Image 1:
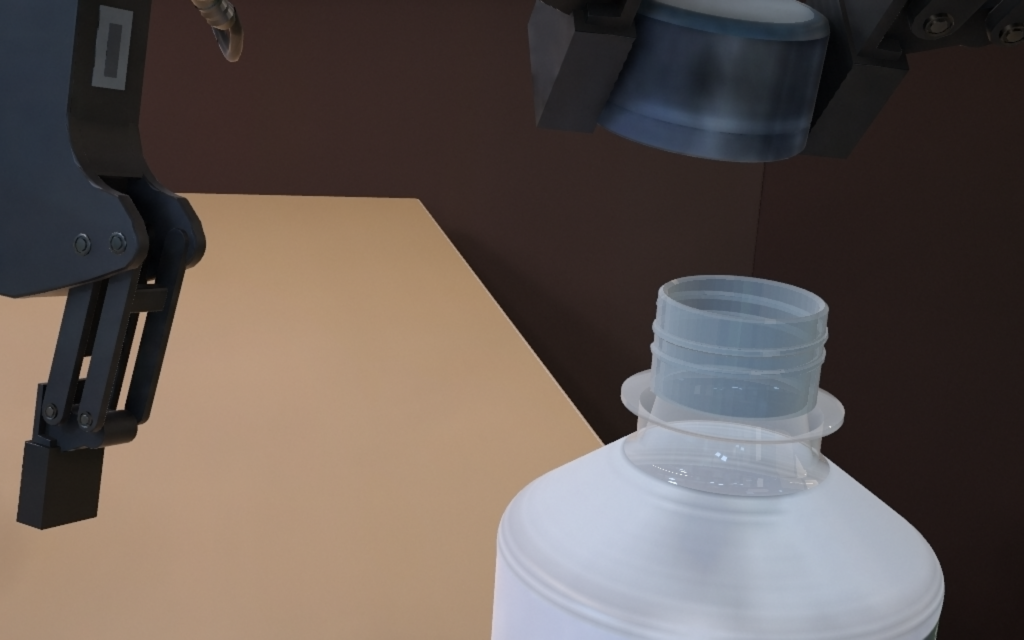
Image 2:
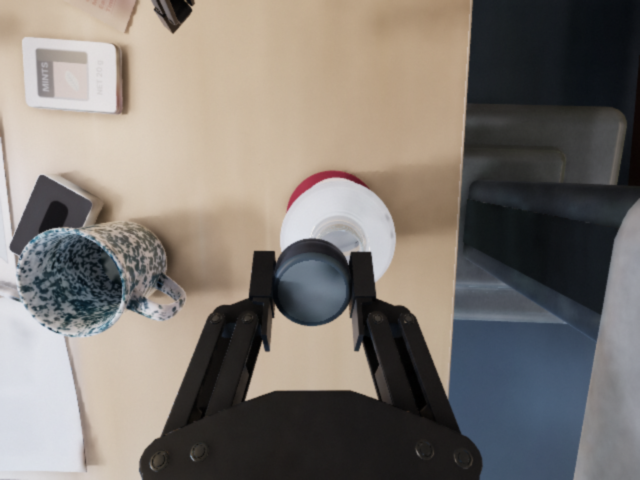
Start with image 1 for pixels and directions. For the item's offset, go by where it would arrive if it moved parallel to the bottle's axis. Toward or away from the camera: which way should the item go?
Away from the camera
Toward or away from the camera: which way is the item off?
Toward the camera
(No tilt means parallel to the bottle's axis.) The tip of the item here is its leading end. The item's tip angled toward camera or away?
away
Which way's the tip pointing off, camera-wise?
Away from the camera.
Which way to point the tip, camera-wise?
Toward the camera.
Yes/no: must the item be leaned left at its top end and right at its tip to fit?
yes
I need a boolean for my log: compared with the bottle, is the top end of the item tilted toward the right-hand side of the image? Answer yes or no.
yes
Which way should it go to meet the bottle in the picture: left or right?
Right
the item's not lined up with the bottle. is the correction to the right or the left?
to the right
